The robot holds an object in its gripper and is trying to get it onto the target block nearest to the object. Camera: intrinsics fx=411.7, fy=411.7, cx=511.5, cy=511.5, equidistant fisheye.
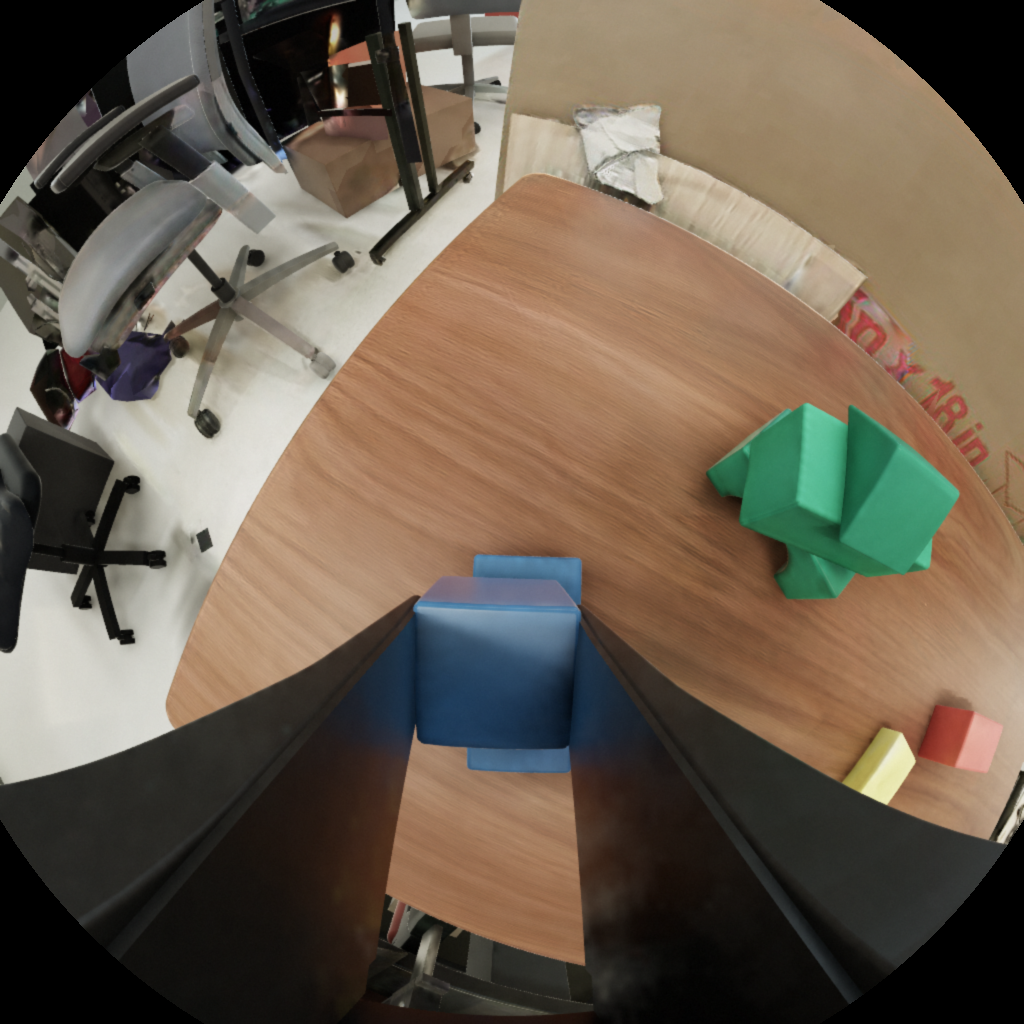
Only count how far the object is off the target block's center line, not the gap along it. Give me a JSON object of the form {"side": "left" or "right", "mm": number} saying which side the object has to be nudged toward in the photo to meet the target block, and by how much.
{"side": "right", "mm": 6.6}

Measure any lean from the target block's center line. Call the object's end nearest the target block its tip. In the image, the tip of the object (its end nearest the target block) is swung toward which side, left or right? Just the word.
left

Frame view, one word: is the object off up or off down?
up

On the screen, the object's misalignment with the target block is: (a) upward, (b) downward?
(a) upward

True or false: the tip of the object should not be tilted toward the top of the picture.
True

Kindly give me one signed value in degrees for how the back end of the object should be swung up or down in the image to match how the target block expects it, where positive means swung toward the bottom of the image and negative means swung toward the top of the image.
-11°

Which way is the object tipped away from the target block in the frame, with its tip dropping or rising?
rising
